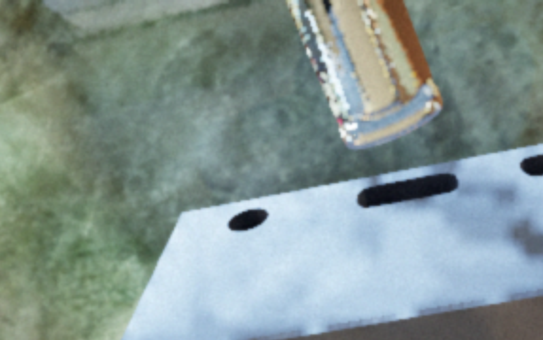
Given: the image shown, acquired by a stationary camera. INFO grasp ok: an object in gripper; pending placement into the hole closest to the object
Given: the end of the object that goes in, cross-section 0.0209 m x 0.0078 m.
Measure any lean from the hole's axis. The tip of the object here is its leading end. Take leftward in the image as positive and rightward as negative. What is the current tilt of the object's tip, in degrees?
-12°

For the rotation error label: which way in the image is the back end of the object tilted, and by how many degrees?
Left, 12°

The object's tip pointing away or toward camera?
toward

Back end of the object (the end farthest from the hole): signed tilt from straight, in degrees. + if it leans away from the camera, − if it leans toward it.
6°

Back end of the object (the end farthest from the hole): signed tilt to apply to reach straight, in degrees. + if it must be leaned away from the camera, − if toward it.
-6°
